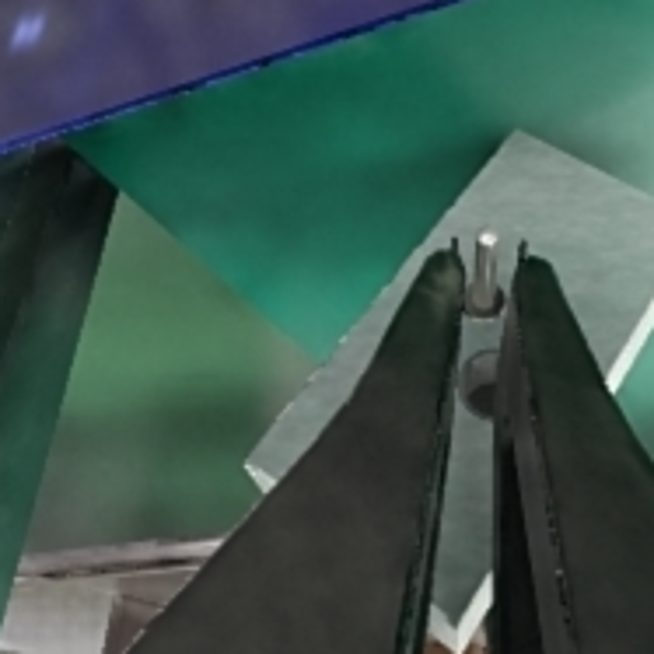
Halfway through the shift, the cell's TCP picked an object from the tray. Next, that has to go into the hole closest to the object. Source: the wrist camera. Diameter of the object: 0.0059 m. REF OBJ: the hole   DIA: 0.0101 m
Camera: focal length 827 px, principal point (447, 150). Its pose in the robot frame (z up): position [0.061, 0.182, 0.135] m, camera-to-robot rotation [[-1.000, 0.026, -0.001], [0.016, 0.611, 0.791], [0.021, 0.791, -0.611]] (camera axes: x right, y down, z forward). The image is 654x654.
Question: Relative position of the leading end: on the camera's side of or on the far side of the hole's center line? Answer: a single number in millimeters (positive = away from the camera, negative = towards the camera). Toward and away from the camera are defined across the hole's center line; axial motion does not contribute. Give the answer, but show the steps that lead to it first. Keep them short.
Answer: Leading end at (482, 306), hole at (495, 384)
Gap along the axis ≈ 22.0 mm
Pushed straight in, it lands at (481, 371)
Its miss has a component of 11.7 px away from the camera
Scale that way ≈ 6.13 px/mm
Offset = 11.7 / 6.13 = 1.9 mm
So: 1.9
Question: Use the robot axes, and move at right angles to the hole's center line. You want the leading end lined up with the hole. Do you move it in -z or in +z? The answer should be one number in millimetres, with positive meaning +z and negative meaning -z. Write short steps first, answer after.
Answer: Move right ≈ 2.3 mm, along [-1.00, -0.01, 0.09]
Move away from the camera ≈ -1.9 mm, along [-0.09, 0.00, -1.00]
z: 2.3 × 0.09 + -1.9 × -1.0 = 2.1 mm
So: 2.1
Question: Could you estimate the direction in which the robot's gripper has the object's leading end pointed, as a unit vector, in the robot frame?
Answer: [0.01, 1.00, -0.01]
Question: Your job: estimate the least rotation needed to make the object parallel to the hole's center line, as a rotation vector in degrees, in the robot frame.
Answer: [1, 0, 1]
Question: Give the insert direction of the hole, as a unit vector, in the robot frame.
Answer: [-0.01, 1.00, 0.00]
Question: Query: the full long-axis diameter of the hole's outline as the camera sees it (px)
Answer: 67 px
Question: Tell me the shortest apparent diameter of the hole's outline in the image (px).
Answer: 63 px
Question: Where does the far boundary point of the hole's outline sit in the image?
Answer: (496, 352)
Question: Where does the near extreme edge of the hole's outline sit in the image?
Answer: (494, 416)
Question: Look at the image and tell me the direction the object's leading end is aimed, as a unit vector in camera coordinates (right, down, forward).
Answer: [0.01, 0.60, 0.80]
